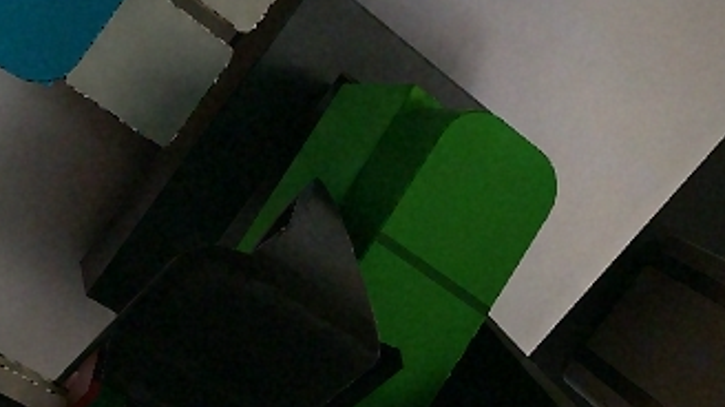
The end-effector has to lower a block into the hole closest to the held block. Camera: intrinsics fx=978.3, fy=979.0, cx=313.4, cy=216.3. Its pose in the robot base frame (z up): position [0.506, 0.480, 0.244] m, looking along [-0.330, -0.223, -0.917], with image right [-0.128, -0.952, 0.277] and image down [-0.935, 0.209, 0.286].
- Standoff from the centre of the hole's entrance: 12.3 mm
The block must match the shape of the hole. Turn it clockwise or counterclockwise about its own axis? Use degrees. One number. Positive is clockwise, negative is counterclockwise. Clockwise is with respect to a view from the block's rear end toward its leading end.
0
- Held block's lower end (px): [321, 228]
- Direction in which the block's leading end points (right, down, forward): [-0.34, -0.13, 0.93]
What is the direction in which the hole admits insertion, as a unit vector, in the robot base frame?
[0.00, 0.00, -1.00]
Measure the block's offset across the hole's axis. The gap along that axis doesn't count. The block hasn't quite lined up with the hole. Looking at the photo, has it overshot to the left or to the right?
It has overshot to the left.
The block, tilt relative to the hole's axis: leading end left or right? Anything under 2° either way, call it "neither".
Left
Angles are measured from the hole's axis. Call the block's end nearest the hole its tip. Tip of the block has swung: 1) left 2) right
1
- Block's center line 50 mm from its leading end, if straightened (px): [398, 308]
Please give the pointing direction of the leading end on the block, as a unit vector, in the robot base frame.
[-0.14, 0.09, -0.99]
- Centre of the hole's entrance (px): [314, 218]
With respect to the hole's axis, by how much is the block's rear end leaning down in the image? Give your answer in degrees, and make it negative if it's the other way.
-9
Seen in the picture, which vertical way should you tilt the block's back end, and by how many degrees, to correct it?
Down, 9°
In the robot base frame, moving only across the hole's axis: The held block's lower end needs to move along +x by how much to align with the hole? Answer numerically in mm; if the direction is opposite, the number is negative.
-1.7
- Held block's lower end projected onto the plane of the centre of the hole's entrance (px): [306, 213]
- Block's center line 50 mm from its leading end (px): [414, 266]
